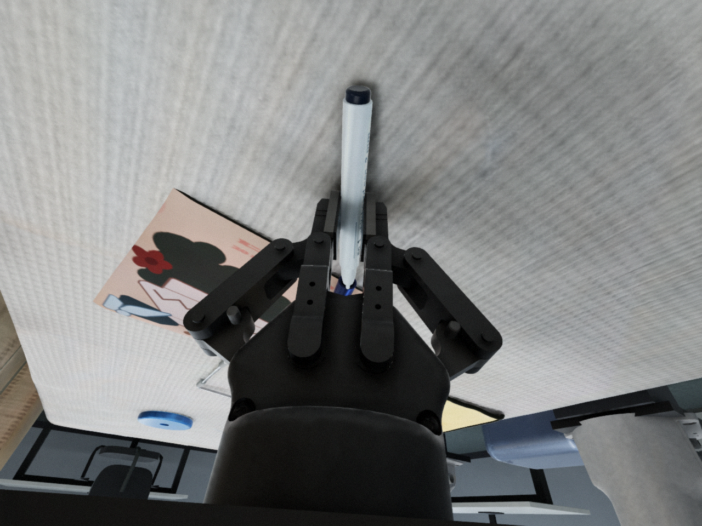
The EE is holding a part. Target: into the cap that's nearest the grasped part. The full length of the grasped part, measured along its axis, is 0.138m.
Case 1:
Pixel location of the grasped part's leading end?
(347, 287)
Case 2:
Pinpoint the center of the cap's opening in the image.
(347, 281)
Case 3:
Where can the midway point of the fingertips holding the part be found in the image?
(352, 211)
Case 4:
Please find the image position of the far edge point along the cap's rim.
(350, 276)
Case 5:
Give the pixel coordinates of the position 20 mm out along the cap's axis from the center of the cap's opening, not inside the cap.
(354, 265)
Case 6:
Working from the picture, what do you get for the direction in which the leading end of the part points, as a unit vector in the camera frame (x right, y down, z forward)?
[-0.04, 0.71, 0.71]
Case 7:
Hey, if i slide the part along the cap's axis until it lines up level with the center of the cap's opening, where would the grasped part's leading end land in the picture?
(346, 289)
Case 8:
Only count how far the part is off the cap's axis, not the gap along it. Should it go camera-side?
No.
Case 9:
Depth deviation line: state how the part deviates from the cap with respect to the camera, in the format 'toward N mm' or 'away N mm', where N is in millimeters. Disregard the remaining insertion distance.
toward 8 mm
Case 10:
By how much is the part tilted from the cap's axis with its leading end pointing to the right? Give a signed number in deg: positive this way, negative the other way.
+14.1
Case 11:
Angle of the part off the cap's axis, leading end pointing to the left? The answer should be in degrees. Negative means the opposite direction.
-14.1
